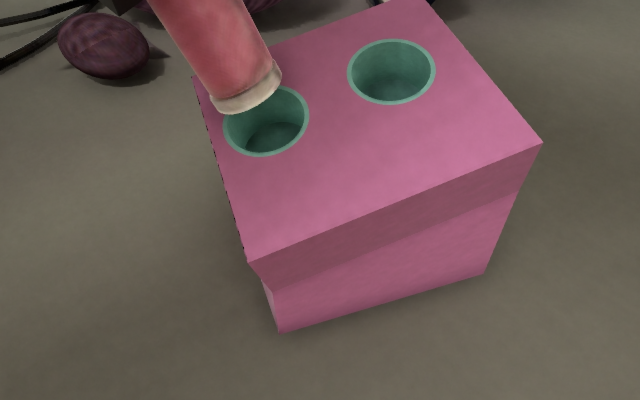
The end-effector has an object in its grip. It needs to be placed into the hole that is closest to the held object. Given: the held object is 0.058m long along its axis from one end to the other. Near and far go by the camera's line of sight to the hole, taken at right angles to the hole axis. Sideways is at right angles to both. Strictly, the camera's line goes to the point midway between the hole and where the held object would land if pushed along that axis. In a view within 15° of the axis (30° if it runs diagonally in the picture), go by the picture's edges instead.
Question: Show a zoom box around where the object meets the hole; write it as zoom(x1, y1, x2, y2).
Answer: zoom(170, 0, 380, 210)
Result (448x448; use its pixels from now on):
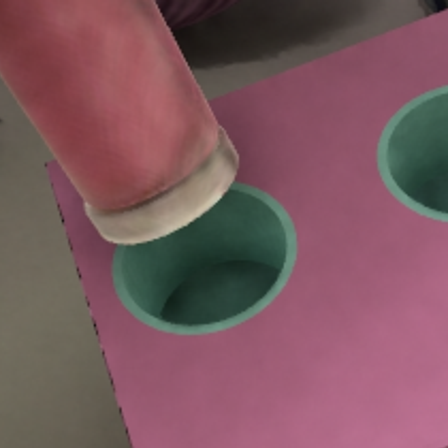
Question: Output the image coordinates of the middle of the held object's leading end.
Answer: [169, 195]
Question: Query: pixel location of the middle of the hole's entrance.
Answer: [203, 253]
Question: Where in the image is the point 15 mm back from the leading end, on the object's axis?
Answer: [107, 91]
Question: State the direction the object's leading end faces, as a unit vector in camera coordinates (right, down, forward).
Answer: [0.39, 0.67, 0.64]
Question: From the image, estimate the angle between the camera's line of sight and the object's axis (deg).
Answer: 67.2 degrees
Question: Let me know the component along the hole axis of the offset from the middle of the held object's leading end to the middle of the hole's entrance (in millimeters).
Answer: 6.0 mm
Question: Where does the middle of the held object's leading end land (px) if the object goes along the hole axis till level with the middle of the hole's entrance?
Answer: [182, 226]
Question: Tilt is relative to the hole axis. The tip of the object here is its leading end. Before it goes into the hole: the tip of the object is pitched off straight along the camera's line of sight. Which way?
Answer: Toward the lens
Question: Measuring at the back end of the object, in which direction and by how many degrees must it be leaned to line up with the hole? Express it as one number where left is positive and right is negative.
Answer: -8.1°
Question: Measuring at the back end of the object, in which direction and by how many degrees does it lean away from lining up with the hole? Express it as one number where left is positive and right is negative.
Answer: +8.1°
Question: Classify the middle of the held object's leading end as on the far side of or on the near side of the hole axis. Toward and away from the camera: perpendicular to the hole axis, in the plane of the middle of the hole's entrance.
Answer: far side
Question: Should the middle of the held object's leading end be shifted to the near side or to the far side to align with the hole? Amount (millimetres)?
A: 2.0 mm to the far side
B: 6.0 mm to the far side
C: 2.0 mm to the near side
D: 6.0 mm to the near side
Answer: D
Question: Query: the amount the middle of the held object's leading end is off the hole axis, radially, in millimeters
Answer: 6.2 mm
